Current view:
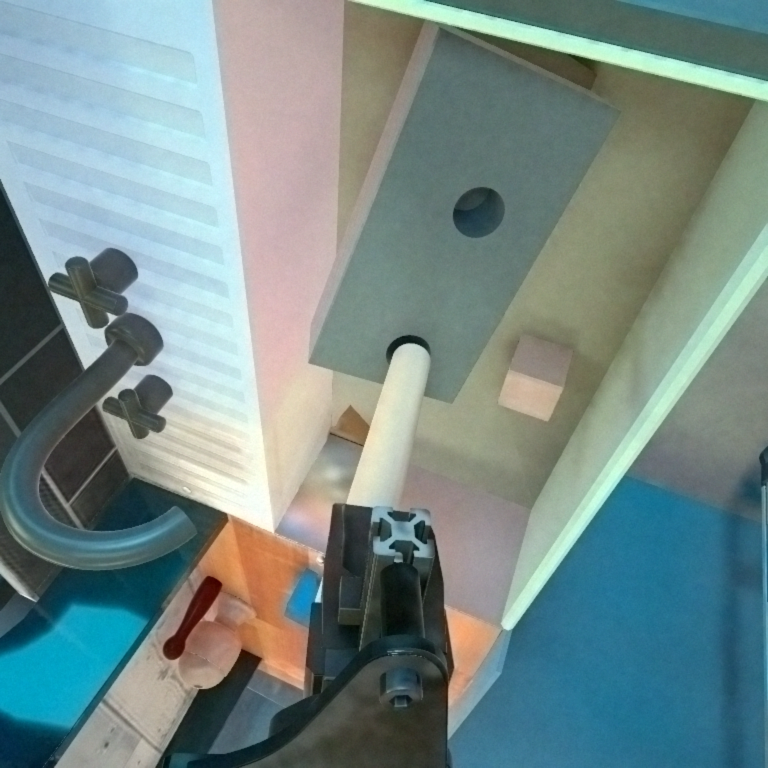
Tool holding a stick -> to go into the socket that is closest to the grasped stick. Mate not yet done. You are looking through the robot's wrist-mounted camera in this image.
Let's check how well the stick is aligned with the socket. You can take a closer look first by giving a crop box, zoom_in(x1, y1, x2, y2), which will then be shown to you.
zoom_in(350, 290, 510, 450)
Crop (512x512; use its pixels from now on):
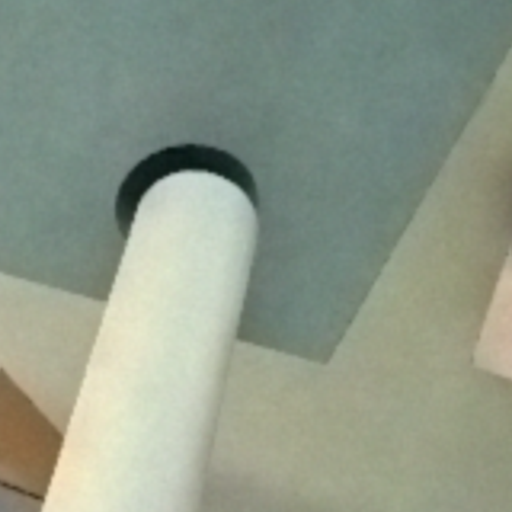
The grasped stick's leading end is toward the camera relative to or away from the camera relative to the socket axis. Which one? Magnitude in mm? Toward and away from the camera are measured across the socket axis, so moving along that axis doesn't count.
toward, 2.3 mm
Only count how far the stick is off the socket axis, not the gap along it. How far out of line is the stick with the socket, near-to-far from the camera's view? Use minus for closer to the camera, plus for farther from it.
-2.3 mm
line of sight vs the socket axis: 35°
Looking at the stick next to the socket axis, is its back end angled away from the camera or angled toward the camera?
toward
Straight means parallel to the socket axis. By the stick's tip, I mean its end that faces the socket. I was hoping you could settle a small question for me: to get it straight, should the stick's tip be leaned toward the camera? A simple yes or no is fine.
Yes
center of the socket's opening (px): (186, 205)
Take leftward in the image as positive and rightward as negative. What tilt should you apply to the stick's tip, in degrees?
12°
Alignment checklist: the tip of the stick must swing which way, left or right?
left
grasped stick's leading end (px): (197, 223)
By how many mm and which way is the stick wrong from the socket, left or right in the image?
1.0 mm right
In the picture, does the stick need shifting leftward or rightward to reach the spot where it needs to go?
It needs shifting leftward.
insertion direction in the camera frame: [-0.06, -0.60, 0.80]
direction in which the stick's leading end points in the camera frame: [0.17, -0.53, 0.83]
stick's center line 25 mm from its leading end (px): (168, 334)
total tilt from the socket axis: 14°
